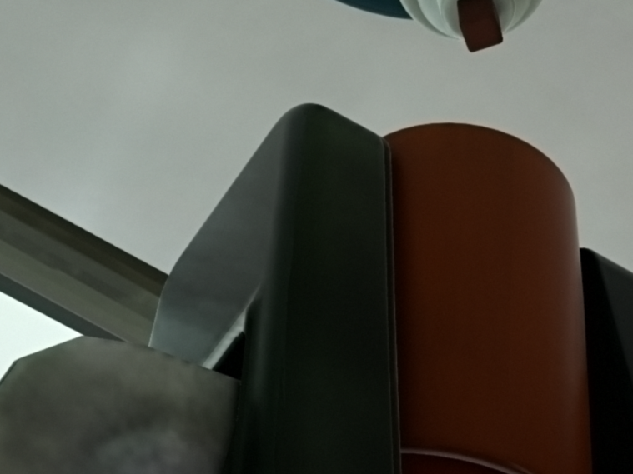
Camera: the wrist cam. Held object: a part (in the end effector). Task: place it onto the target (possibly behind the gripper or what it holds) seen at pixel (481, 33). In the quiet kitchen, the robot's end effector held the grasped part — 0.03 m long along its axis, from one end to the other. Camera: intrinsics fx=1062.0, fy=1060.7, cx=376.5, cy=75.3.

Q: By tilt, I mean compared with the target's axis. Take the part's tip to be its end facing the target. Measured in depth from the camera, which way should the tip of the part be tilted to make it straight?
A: Away from the camera
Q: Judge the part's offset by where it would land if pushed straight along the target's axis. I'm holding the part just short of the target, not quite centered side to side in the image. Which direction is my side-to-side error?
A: Leftward.
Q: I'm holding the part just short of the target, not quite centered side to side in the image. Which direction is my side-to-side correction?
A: Rightward.
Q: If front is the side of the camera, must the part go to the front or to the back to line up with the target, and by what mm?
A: To the front, 2 mm.
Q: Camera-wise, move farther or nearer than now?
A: Nearer
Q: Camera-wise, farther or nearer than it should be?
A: Farther
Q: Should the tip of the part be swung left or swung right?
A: It should be swung left.
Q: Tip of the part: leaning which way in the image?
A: Right
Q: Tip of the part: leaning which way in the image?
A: Right
